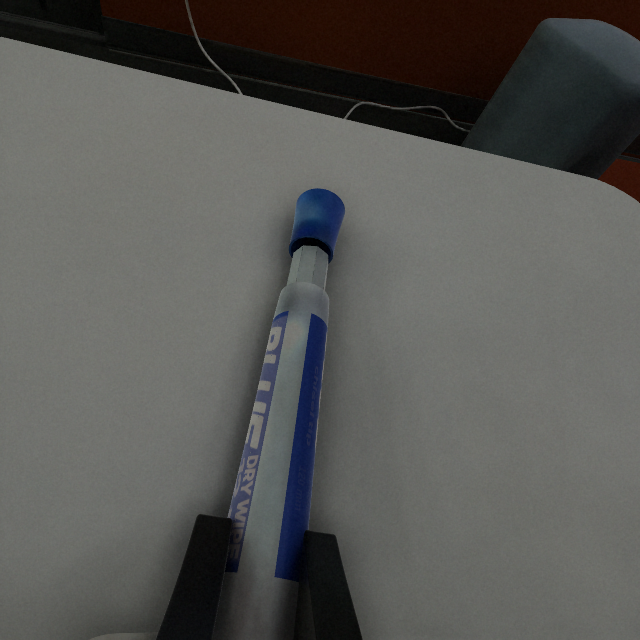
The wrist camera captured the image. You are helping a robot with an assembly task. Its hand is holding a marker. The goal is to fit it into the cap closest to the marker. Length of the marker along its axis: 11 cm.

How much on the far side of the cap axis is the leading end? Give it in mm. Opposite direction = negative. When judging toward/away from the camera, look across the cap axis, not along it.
+2
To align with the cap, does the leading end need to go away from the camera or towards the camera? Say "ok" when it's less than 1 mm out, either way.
Towards
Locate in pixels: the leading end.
(311, 259)
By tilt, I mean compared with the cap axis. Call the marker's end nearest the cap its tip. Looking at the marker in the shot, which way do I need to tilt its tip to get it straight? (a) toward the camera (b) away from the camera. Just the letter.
a
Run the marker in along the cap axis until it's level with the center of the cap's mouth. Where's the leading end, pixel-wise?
(311, 256)
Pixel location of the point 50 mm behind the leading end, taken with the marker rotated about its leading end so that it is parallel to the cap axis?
(282, 388)
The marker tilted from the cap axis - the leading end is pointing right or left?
Left
